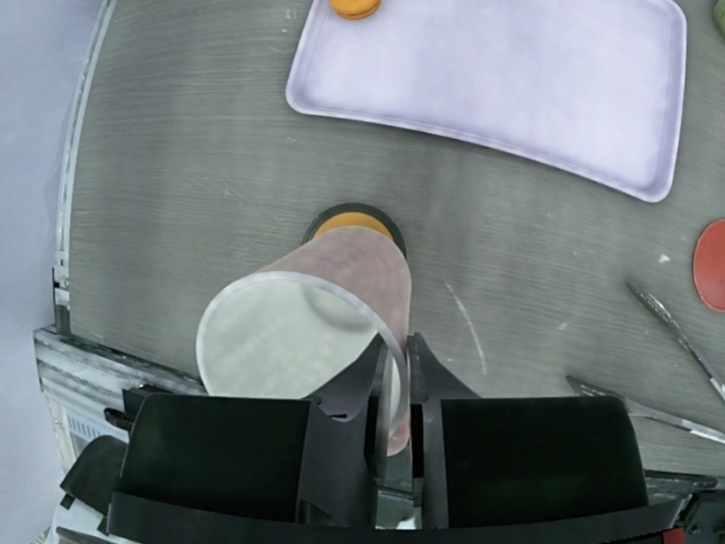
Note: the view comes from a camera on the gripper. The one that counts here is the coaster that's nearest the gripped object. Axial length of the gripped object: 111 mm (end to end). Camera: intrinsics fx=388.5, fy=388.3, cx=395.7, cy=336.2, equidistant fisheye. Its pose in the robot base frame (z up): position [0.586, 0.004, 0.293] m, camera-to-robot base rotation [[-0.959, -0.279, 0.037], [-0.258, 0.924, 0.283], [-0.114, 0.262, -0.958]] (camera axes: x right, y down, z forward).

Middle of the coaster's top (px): (351, 257)
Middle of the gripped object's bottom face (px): (355, 278)
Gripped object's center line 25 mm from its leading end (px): (346, 294)
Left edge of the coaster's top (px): (299, 257)
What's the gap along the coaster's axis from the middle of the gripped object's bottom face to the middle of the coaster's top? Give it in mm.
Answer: Can't tell exactly when looking along the axis: about 41 to 72 mm. A look from the side would help.
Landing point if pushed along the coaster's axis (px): (371, 269)
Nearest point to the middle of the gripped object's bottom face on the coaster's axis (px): (330, 263)
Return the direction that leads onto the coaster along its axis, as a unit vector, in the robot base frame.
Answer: [0.00, 0.00, -1.00]
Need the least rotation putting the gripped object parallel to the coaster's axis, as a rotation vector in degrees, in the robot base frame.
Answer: [12, 3, 0]
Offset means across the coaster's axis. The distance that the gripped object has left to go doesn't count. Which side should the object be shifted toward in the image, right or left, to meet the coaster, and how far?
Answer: Left, 15.6 mm
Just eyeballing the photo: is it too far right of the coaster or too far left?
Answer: It's too far right.
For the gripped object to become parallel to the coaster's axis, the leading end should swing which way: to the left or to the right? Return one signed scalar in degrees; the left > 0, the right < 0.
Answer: 0
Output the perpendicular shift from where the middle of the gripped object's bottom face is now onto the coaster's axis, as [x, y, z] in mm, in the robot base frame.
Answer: [17.6, -5.3, 0.0]
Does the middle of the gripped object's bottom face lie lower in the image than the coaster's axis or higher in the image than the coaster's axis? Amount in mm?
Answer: 9.7 mm lower
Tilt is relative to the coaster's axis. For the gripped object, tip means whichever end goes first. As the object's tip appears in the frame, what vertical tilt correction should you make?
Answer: Tip tilted down
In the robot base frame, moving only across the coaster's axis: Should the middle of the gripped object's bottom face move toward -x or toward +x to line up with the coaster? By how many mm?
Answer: 17.6 mm +x
